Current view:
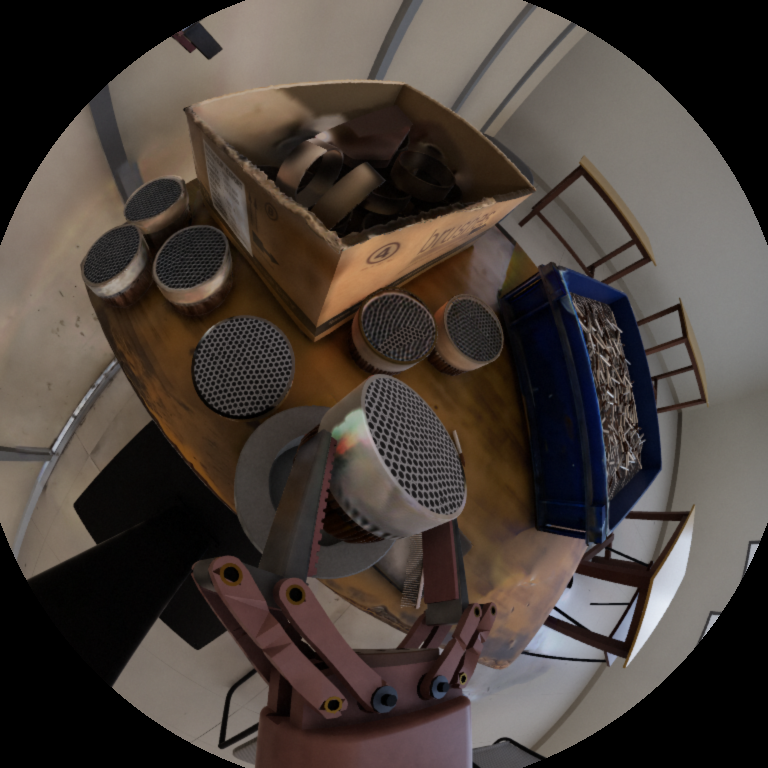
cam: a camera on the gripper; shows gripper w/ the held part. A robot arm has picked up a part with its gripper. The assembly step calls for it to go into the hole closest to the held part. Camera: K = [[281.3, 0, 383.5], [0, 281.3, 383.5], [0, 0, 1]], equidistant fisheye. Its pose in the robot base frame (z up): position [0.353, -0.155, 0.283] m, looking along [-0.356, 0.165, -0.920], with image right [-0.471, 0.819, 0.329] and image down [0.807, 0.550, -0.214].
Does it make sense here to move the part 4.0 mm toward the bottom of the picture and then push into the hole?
No. That move goes the wrong way. Swing the part's back end 18° left and 12° toward the bottom of the picture, pivoting on its leading end. Move the part 4.0 mm toward the top of the picture. Then slide it straight in.
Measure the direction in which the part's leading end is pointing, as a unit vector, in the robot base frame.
[0.64, -0.21, -0.74]
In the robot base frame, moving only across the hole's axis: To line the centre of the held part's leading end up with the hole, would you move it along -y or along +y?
-y
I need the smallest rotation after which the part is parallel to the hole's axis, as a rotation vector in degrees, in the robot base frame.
[12, 18, 5]
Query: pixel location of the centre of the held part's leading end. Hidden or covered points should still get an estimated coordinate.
(346, 484)
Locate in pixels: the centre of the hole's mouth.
(328, 487)
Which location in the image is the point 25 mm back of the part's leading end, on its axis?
(375, 467)
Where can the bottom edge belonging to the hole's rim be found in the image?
(324, 546)
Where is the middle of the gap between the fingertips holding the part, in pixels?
(387, 464)
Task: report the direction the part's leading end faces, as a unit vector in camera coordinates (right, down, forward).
[-0.72, 0.56, 0.41]
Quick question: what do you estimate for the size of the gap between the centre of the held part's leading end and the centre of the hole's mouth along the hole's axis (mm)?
28.4
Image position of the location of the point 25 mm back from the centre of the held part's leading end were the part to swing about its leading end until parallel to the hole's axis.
(364, 473)
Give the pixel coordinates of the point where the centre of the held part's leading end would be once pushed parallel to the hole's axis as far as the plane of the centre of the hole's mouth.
(330, 493)
